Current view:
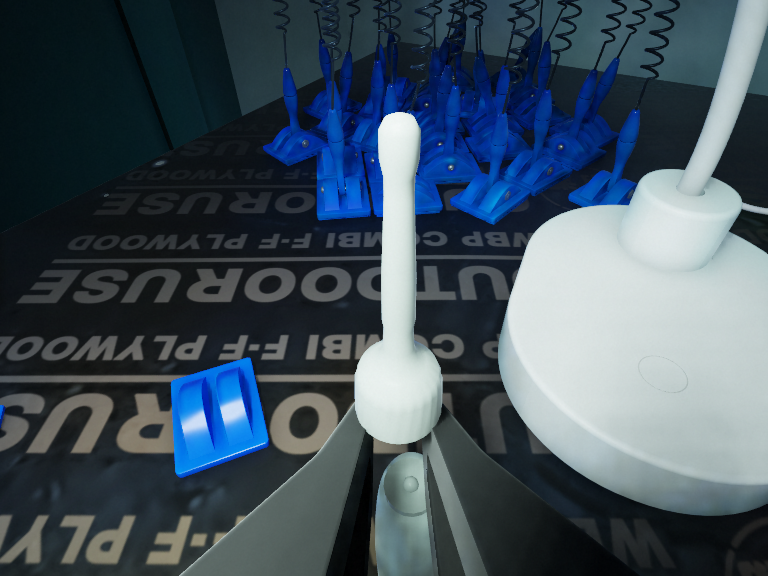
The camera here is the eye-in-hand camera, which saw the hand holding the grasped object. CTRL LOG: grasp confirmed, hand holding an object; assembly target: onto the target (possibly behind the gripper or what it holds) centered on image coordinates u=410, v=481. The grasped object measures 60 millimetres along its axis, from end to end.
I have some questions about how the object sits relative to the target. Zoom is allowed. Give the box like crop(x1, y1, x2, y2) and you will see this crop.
crop(300, 270, 530, 500)
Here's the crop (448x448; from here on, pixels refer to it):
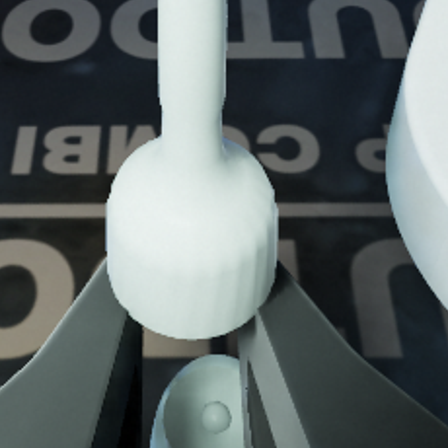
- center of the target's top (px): (216,412)
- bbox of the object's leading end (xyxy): [107, 195, 276, 341]
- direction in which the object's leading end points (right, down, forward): [0.02, 0.75, 0.66]
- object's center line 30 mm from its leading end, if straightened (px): (192,67)
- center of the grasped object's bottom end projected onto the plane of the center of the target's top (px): (190,376)
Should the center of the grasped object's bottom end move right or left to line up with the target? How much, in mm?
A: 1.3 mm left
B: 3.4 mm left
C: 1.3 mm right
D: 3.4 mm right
D
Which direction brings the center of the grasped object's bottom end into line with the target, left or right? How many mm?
right, 3.4 mm
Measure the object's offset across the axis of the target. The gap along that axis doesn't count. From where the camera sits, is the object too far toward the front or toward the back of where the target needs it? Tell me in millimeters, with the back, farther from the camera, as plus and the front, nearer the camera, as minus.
+4.3 mm
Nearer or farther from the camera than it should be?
farther
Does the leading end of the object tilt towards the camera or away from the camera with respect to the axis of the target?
towards
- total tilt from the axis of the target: 2°
